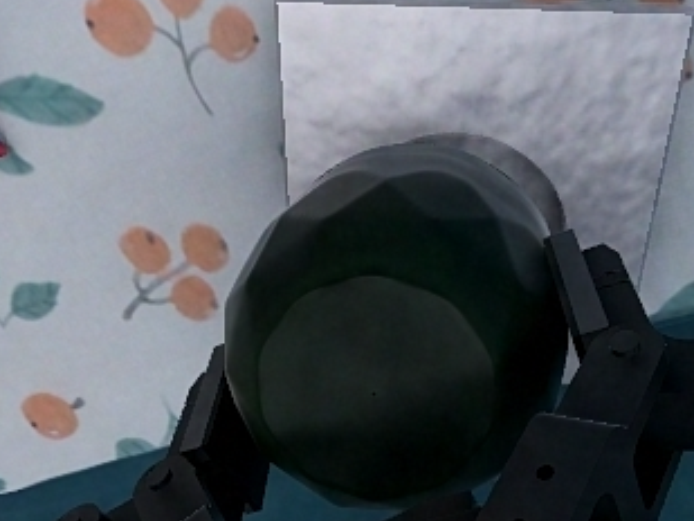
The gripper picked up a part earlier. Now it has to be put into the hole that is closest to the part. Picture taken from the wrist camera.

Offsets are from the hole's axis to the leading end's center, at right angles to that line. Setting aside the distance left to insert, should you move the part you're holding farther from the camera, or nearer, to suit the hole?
Farther
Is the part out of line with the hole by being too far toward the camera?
Yes
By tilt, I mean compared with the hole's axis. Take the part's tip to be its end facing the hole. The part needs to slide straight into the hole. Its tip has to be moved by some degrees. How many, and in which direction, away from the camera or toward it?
10 degrees, toward the camera.
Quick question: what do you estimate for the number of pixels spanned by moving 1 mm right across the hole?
2.9
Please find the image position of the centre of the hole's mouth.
[451, 248]
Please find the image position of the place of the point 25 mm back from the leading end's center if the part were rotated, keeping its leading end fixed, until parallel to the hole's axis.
[410, 335]
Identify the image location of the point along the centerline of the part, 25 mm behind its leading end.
[403, 319]
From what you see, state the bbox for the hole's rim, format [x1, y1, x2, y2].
[338, 133, 567, 347]
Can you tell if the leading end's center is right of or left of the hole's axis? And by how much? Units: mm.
Left, 11.1 mm
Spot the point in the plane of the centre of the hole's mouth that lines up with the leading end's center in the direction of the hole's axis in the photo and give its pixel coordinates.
[419, 217]
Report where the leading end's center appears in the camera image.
[414, 291]
